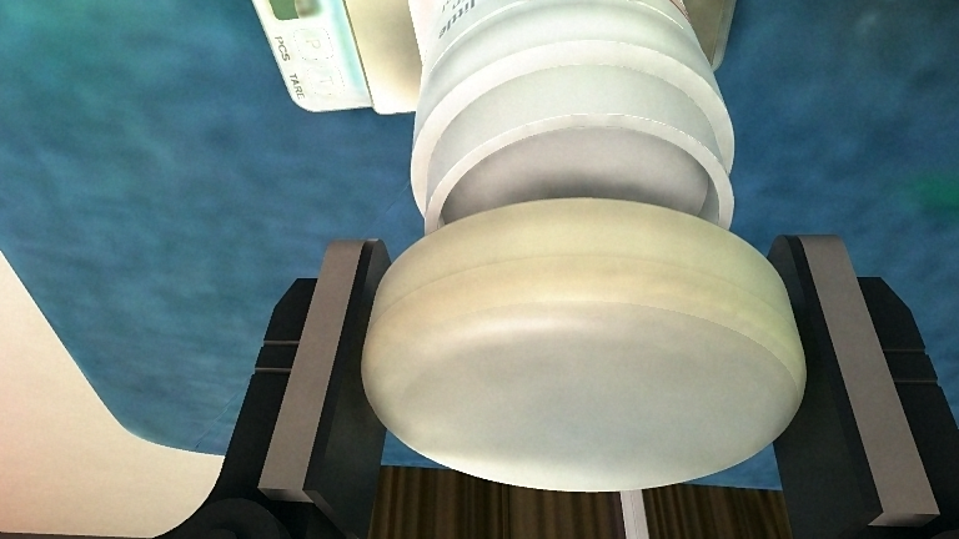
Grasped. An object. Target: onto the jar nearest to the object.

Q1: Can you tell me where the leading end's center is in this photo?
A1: [572, 333]
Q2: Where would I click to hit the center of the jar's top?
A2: [575, 235]
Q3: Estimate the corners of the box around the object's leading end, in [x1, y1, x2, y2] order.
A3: [375, 195, 788, 417]
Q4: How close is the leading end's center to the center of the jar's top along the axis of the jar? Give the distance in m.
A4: 0.014 m
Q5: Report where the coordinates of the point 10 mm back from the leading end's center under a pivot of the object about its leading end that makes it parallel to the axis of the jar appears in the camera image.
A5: [579, 399]
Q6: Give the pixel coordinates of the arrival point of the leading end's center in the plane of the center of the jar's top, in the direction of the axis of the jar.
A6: [564, 257]
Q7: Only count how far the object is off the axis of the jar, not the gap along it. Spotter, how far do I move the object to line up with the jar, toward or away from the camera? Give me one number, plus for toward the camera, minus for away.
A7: +5 mm
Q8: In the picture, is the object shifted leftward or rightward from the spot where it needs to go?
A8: It's shifted leftward.
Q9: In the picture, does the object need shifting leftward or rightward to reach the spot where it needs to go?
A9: It needs shifting rightward.
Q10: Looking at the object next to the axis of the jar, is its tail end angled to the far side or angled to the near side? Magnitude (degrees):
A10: Far side, 0.1°
